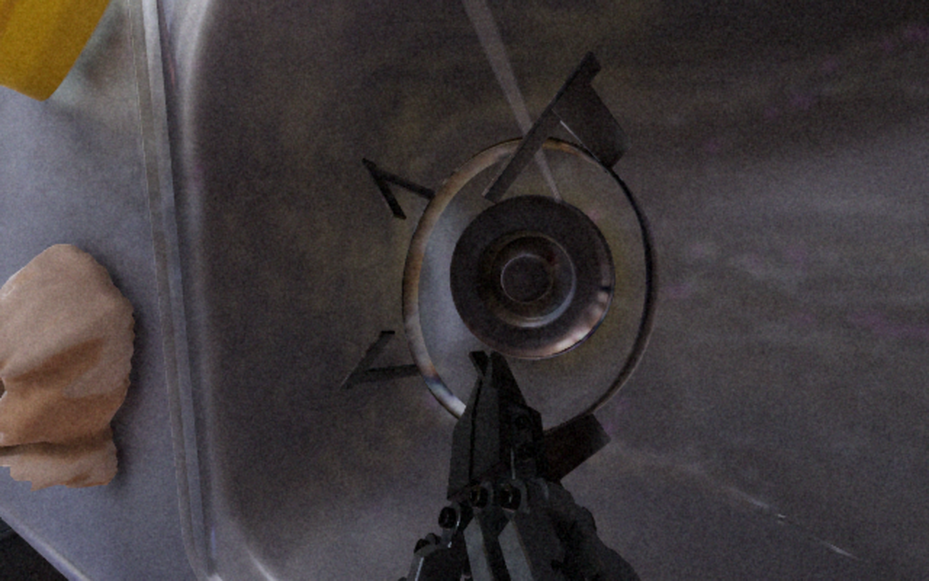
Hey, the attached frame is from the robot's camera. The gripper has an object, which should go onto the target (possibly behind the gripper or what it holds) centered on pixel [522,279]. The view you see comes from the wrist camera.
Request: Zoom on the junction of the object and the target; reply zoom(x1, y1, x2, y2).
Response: zoom(320, 40, 820, 540)
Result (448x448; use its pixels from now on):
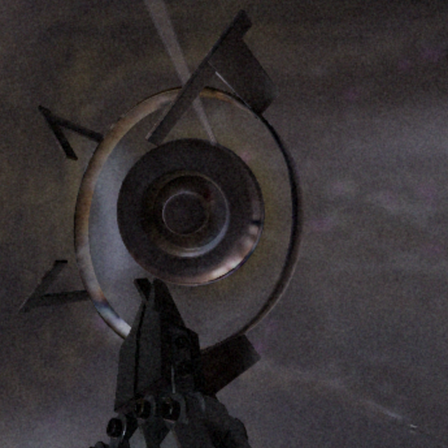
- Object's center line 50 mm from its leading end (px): [116, 212]
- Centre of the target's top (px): [182, 214]
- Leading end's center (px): [163, 219]
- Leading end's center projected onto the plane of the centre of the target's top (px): [182, 213]
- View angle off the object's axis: 37 degrees
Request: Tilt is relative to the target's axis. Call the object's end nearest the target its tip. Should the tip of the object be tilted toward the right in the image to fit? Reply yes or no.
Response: no
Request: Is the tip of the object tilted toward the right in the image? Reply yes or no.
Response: yes
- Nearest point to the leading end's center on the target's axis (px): [163, 220]
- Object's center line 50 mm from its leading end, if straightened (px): [140, 228]
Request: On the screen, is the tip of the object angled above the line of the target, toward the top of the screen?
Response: No
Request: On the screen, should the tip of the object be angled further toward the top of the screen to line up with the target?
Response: Yes
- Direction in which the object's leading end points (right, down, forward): [0.68, 0.09, 0.73]
